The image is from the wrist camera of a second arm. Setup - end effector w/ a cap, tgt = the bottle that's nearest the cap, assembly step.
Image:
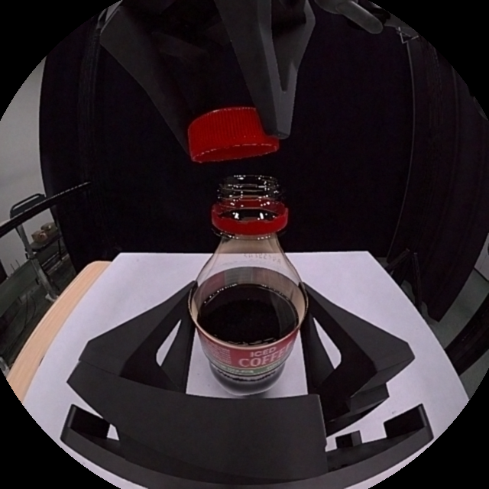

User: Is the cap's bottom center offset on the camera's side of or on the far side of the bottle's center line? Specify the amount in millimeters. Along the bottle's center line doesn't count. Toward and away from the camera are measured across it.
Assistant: Hard to tell from this view: somewhere between 9 mm to the camera's side and 0 mm. I'd look again from closer, or from another side.
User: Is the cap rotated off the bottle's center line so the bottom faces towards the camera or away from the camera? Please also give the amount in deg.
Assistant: Towards, 10 degrees
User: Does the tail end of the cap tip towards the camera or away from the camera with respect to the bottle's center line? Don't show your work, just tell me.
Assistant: Away
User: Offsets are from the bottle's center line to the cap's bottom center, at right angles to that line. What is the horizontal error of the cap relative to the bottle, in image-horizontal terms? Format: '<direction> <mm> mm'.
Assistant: left 5 mm
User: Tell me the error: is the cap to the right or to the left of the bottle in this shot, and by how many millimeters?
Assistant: To the left, 5 millimeters
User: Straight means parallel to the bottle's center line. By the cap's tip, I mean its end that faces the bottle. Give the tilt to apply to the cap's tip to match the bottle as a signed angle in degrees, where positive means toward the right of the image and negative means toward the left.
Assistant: -7°
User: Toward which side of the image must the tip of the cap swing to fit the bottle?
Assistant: Left
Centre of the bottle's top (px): x=250, y=179
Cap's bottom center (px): x=235, y=154
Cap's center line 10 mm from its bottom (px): x=231, y=127
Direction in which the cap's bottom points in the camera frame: [0.13, 0.94, 0.33]
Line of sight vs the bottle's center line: 80 degrees
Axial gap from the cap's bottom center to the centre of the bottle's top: 10 mm
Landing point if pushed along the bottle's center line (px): x=235, y=181
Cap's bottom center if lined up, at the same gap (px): x=250, y=154
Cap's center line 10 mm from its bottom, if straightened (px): x=235, y=126
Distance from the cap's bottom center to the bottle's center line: 7 mm
